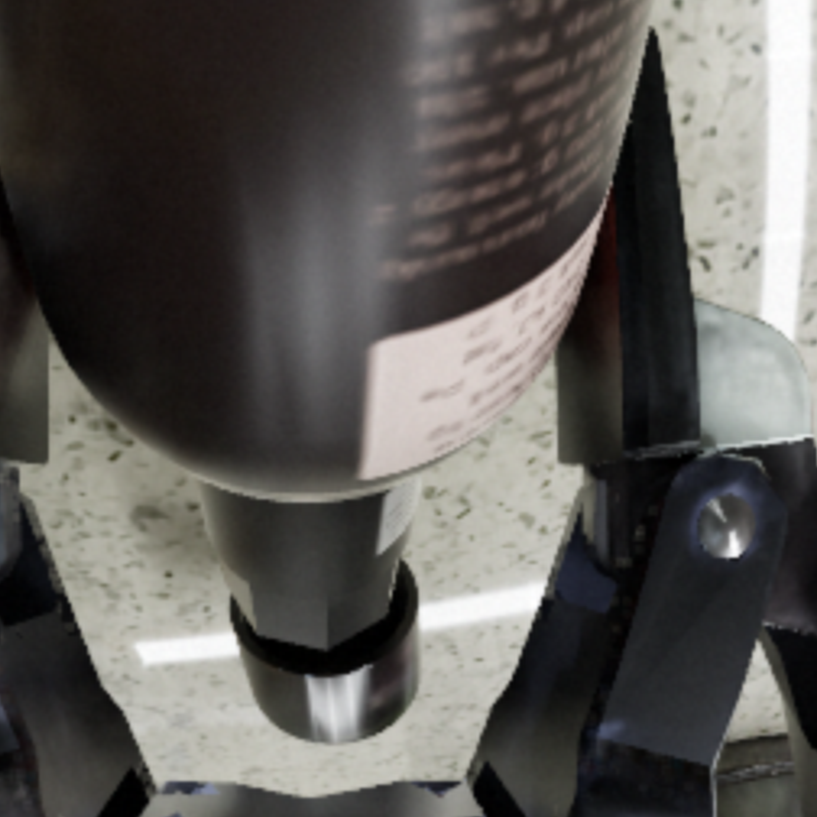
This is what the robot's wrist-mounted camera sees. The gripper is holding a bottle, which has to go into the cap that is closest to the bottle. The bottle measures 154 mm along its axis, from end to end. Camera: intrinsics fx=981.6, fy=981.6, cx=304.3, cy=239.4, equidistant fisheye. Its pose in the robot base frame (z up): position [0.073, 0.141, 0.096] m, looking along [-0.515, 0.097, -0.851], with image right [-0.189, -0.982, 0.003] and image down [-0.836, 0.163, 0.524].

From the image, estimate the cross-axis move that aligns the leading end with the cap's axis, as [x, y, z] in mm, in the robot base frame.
[-0.2, -0.4, -6.6]

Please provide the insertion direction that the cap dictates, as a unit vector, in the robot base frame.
[-1.00, 0.09, 0.02]

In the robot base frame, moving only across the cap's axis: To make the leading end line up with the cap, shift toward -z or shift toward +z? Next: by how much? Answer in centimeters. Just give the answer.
0.66 cm -z

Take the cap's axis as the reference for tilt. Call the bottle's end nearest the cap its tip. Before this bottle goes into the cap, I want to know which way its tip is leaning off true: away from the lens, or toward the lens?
Away from the lens

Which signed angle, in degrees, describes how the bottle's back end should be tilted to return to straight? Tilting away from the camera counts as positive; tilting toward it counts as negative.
+17°

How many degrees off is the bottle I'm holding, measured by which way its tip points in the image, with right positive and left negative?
-3°

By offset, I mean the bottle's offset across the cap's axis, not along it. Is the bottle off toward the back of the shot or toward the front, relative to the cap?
Toward the front
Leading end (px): [312, 568]
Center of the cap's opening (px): [323, 598]
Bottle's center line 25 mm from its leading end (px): [310, 493]
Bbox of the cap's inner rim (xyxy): [239, 537, 408, 667]
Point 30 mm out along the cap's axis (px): [306, 477]
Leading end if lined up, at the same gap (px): [314, 538]
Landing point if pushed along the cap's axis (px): [320, 628]
